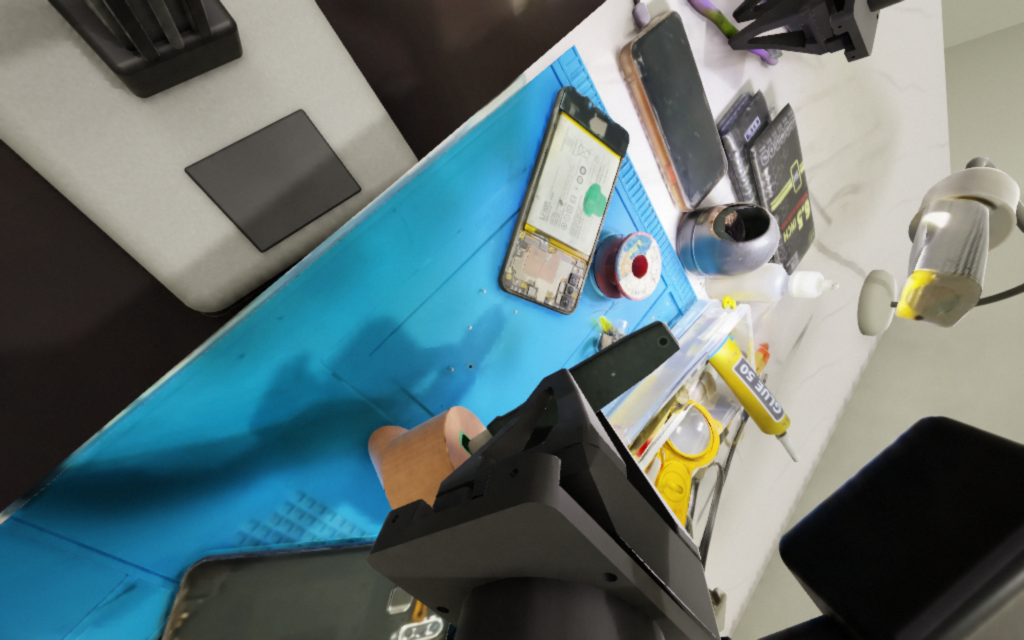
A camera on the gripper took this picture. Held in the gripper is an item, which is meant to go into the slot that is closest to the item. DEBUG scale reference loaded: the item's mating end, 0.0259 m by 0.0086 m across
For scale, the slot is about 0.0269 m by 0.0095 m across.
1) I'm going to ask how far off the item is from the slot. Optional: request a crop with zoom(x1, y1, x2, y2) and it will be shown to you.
zoom(370, 250, 640, 520)
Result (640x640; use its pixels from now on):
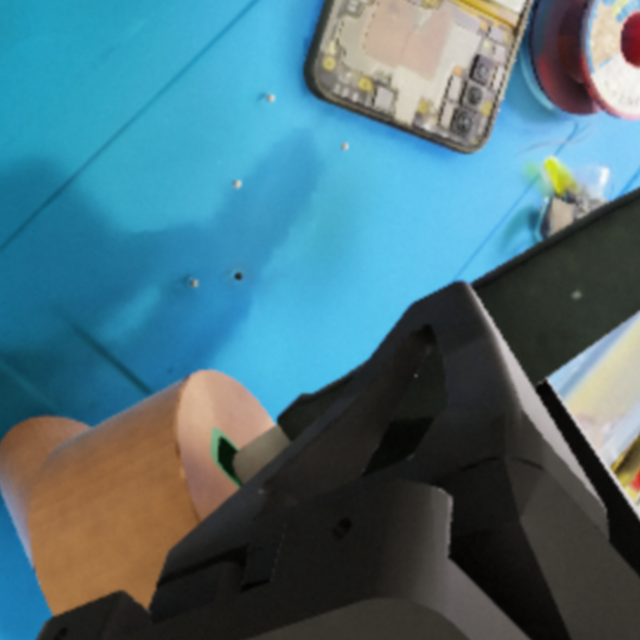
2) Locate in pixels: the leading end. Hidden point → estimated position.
(252, 496)
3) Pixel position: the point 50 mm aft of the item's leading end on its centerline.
(431, 380)
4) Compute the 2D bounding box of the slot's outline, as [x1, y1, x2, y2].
[216, 432, 282, 528]
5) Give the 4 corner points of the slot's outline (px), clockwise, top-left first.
(219, 432), (282, 497), (281, 528), (216, 462)
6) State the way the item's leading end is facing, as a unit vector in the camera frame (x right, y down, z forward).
[-0.80, 0.57, 0.19]
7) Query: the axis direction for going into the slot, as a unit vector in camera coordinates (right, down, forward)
[-0.85, 0.49, 0.21]
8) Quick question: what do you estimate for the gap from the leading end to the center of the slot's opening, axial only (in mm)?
3.7 mm
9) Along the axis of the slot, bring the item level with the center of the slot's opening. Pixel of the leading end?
(239, 502)
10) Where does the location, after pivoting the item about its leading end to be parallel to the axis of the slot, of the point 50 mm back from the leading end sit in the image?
(443, 402)
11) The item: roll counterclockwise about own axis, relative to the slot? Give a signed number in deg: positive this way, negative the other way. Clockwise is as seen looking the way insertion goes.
-22
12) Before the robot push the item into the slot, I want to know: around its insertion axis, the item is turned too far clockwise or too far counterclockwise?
Too far clockwise
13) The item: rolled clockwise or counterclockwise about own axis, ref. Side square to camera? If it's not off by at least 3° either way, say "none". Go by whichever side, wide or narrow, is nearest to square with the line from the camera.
Counterclockwise
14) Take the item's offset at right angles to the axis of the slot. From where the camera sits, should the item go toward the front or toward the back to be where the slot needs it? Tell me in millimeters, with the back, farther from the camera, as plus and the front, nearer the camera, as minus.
+9.8 mm
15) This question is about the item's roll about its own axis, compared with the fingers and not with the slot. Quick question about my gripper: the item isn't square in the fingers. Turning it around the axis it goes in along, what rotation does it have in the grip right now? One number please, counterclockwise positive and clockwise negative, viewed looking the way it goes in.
-16°
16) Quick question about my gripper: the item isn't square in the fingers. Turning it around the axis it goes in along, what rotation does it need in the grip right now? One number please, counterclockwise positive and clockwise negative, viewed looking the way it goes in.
16°
